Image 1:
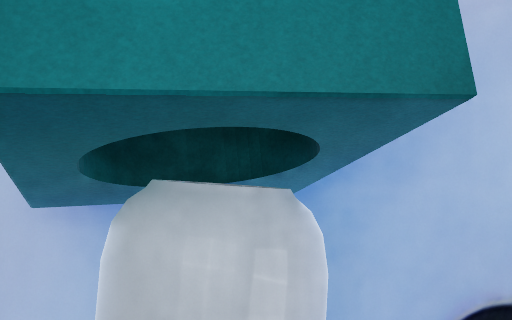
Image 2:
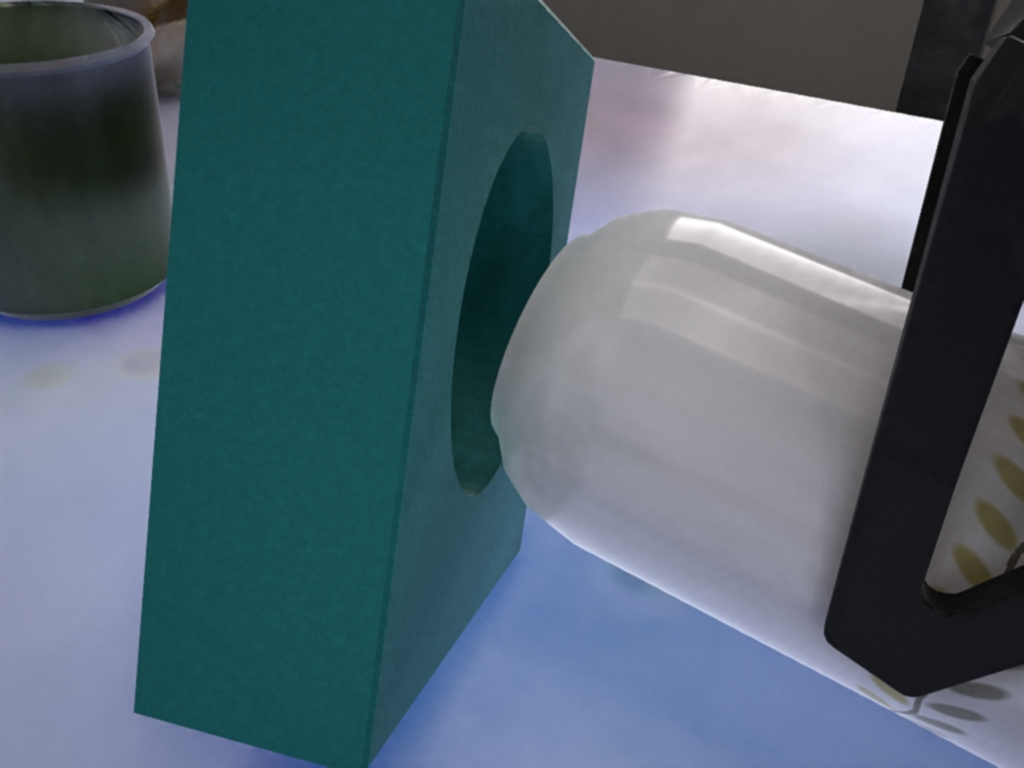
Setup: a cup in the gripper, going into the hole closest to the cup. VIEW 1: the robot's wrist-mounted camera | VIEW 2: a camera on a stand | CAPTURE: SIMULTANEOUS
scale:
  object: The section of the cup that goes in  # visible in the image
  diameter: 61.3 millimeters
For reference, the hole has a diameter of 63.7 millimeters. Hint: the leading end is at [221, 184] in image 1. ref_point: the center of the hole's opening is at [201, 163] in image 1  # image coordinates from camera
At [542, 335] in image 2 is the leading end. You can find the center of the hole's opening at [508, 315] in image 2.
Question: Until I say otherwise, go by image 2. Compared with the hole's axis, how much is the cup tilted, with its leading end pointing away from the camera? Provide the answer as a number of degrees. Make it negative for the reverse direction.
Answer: 4

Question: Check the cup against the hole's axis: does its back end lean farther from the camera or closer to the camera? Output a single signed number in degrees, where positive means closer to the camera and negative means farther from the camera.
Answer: 4

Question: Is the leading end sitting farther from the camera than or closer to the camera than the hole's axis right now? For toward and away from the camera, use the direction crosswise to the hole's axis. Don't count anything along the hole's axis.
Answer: Farther

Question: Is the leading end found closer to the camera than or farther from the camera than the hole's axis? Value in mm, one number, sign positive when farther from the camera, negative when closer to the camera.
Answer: 6

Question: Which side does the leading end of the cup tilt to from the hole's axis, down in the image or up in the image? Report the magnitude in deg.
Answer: Up, 14 deg

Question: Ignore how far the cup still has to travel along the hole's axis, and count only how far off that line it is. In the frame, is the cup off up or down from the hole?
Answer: down

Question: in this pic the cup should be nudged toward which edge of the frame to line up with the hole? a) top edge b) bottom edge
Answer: a

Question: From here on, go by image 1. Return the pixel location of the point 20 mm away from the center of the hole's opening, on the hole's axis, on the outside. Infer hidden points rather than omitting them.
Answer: [207, 237]

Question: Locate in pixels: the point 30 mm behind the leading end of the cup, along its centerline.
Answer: [214, 293]

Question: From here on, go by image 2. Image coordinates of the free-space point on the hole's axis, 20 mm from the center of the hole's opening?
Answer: [622, 334]

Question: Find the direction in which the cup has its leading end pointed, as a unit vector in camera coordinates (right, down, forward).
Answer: [-0.88, -0.42, 0.25]

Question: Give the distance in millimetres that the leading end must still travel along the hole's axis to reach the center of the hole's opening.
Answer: 5 mm

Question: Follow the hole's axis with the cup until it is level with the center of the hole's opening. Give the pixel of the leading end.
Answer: [513, 330]

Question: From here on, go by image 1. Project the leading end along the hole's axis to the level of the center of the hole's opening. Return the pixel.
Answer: [220, 165]
